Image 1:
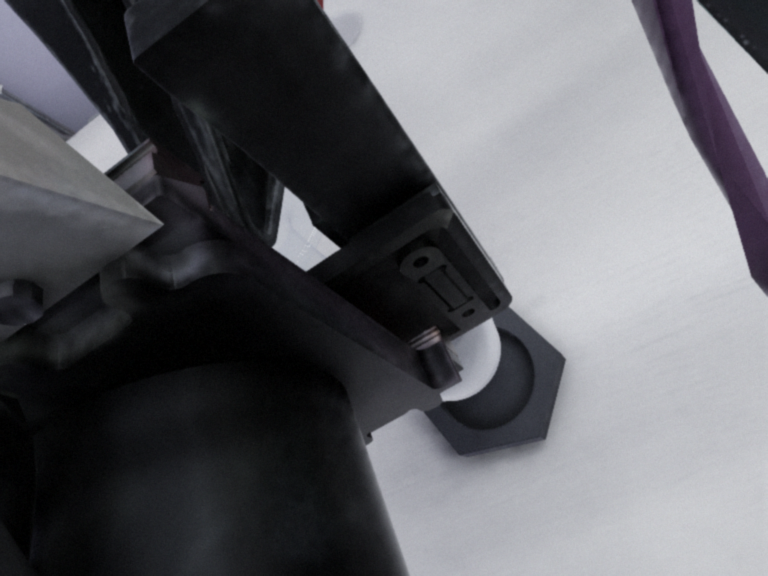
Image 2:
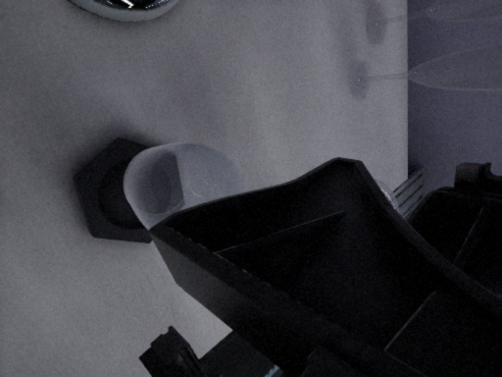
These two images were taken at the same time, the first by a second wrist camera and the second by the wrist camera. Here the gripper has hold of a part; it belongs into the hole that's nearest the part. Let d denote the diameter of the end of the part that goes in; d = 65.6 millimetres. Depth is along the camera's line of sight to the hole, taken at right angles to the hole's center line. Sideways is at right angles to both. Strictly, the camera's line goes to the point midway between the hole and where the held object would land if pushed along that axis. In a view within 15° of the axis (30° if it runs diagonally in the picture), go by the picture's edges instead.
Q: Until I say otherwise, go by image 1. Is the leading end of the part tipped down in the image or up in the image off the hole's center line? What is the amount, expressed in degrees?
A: 0 degrees

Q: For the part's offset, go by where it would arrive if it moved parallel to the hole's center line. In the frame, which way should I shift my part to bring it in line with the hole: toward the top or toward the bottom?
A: bottom

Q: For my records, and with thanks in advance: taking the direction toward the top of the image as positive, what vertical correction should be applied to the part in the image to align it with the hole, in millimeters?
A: -13.8 mm
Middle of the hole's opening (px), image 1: (481,375)
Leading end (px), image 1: (452,351)
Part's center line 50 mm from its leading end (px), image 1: (421,330)
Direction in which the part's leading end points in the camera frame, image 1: [0.46, 0.33, 0.82]
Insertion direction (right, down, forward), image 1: [0.47, 0.33, 0.82]
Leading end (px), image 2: (159,181)
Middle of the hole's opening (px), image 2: (137,194)
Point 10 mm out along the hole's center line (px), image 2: (141,196)
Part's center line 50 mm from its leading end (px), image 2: (186,193)
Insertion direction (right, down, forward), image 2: [-0.65, -0.18, 0.74]
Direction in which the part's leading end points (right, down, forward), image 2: [-0.64, -0.19, 0.74]
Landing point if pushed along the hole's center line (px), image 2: (151,178)
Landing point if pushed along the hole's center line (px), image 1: (461,357)
